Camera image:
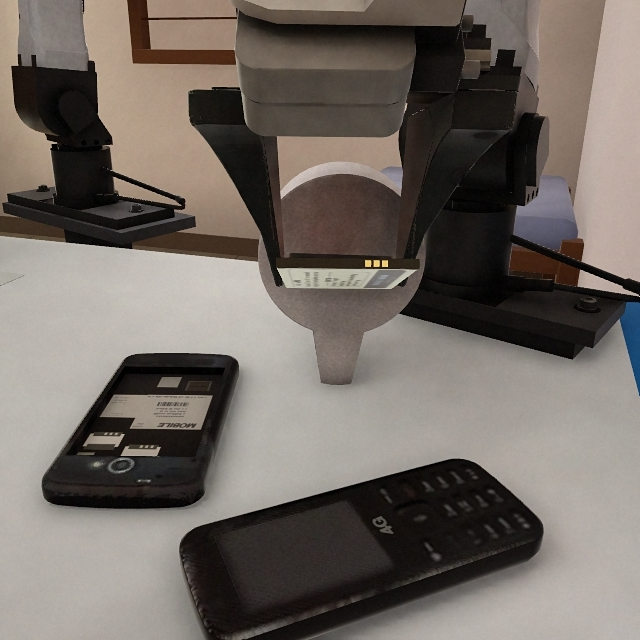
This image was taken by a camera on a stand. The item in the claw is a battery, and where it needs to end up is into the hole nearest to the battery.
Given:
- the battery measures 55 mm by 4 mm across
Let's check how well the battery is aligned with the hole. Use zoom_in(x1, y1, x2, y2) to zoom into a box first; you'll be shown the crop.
zoom_in(200, 220, 430, 450)
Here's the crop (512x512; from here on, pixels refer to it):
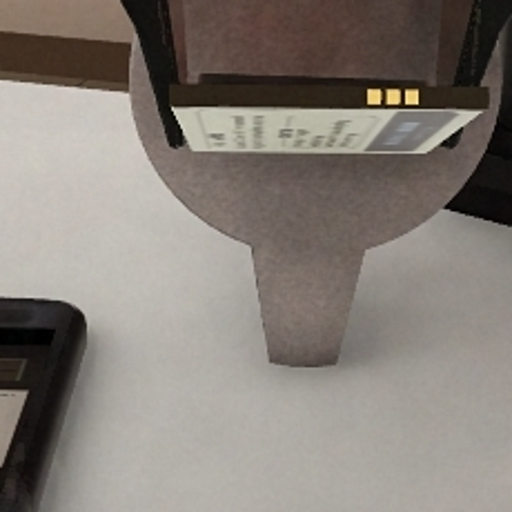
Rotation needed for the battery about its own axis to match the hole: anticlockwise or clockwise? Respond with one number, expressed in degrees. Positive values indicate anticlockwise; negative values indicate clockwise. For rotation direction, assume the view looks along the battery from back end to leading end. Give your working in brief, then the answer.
Across its leading end, its midline runs from (194, 143) to (425, 145)
Matched to the hole, that would run from (194, 140) to (425, 147)
So it's rolled about 1° anticlockwise
So: -1
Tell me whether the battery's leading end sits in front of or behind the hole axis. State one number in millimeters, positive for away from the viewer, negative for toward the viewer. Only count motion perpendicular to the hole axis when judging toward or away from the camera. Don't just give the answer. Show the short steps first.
Leading end at (309, 144), hole at (314, 86)
Gap along the axis ≈ 11.3 mm
Pushed straight in, it lands at (309, 128)
Its miss has a component of 42.1 px away from the viewer
Scale that way ≈ 4.03 px/mm
Offset = 42.1 / 4.03 = 10.4 mm
So: 10.4
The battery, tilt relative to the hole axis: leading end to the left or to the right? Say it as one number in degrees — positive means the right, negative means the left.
-3
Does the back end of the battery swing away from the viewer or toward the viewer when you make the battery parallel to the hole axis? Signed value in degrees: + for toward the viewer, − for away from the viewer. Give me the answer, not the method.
-24
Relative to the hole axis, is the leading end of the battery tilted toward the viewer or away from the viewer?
Away
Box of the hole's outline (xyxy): [197, 72, 433, 99]
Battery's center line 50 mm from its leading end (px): (319, 120)
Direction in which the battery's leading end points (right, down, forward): [-0.01, 0.04, 1.00]
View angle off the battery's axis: 6°
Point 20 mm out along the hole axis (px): (316, 112)
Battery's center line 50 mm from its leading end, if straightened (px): (311, 225)
